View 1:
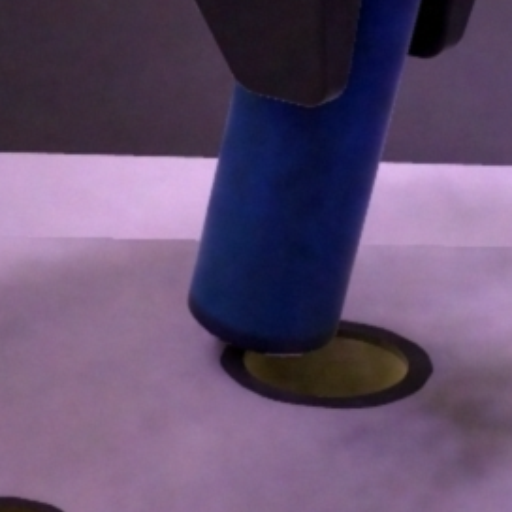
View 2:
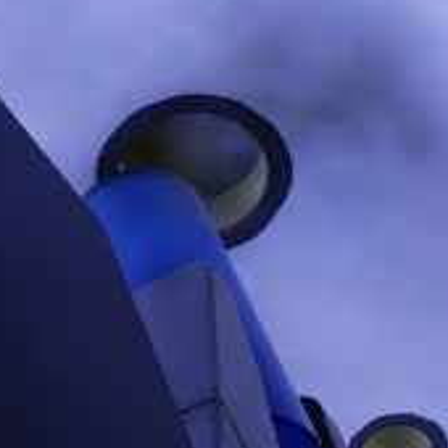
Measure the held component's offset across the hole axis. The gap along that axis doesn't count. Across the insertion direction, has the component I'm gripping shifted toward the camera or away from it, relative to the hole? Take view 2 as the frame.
It has shifted away from the camera.
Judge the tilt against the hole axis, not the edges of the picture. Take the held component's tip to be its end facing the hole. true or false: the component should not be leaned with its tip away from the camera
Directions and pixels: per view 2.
true
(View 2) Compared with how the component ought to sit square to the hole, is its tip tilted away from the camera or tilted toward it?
Away from the camera
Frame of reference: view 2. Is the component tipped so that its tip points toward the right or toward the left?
Its tip points toward the left.
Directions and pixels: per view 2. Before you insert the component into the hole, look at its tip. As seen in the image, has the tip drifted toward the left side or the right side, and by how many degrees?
The left side, 10 degrees
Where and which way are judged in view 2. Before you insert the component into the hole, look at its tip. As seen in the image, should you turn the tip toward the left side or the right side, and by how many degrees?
The right side, 10 degrees
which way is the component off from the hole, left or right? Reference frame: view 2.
left
